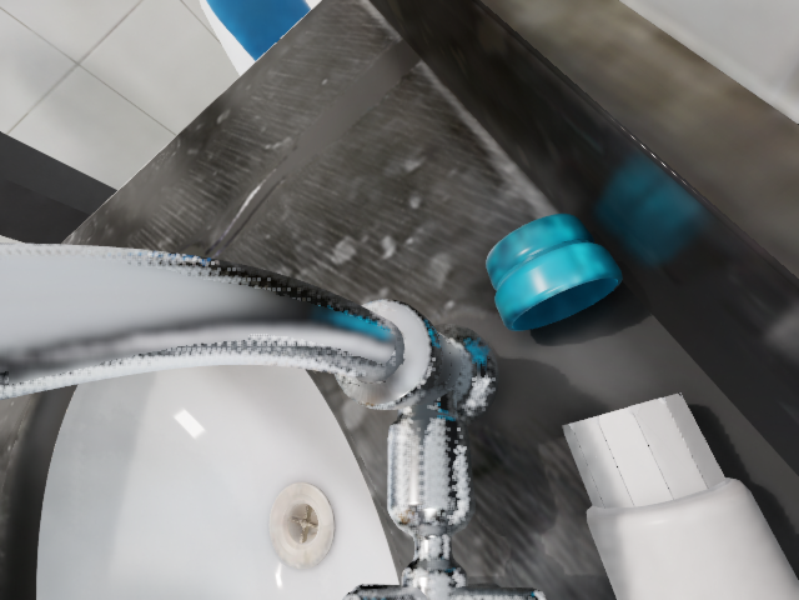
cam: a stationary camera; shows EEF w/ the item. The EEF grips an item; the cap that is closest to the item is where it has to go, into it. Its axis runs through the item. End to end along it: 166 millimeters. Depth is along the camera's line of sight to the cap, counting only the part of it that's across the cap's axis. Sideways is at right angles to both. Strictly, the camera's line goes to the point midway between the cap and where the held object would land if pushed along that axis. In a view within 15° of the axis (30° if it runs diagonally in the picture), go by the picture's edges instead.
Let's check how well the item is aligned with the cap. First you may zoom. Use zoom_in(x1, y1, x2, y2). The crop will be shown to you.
zoom_in(310, 130, 780, 600)
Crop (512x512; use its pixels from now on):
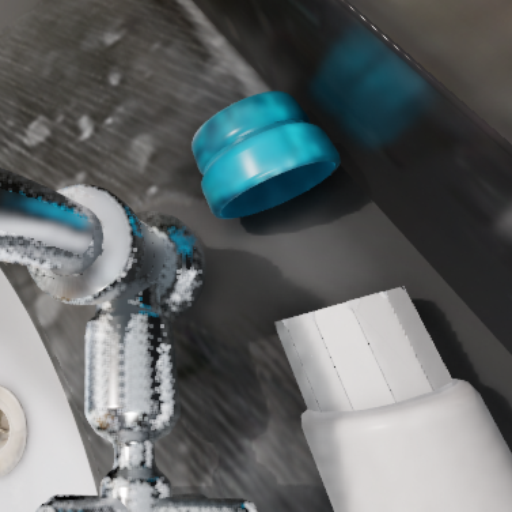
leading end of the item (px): (336,304)
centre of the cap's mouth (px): (276,191)
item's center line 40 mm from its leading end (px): (412,473)
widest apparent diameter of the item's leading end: 134 px
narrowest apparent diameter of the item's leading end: 1 px
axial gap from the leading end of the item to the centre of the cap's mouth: 35 mm
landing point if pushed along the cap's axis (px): (276,191)
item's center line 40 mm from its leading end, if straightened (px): (423,470)
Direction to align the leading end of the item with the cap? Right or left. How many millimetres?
0 mm
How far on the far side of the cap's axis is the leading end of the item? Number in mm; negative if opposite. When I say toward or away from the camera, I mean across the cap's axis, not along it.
0
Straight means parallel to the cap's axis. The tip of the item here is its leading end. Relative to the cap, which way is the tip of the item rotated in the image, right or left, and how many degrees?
Right, 3.3 degrees
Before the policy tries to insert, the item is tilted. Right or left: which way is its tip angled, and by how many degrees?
Right, 3.3 degrees
